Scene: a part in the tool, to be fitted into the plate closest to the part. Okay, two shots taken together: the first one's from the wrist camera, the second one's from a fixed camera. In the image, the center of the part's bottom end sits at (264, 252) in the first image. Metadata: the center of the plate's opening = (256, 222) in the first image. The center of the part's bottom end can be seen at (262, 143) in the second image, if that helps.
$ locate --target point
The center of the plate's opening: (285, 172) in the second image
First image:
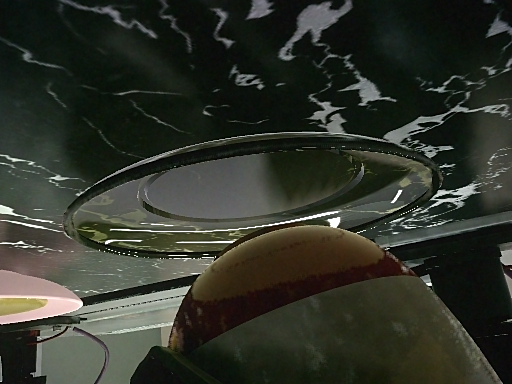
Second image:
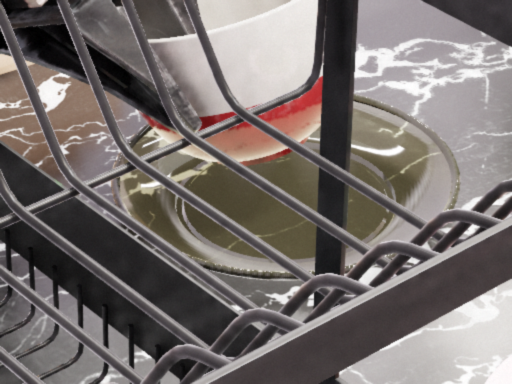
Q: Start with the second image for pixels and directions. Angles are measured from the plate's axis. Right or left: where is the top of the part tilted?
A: left
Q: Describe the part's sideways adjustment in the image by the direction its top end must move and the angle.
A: Right, 15°
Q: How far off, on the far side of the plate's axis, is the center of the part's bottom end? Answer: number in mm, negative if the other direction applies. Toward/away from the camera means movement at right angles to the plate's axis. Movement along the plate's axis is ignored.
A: 0
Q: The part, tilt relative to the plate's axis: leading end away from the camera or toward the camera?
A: Toward
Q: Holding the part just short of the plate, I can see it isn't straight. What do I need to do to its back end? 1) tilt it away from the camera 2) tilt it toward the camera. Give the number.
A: 2
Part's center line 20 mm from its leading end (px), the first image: (281, 298)
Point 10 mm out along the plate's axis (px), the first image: (259, 244)
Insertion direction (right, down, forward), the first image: [-0.12, -0.94, 0.31]
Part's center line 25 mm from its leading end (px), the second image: (247, 92)
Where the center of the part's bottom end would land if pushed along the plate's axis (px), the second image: (262, 173)
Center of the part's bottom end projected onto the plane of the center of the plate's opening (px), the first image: (259, 215)
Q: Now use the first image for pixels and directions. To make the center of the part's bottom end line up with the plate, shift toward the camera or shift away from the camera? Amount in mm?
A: 10 mm away
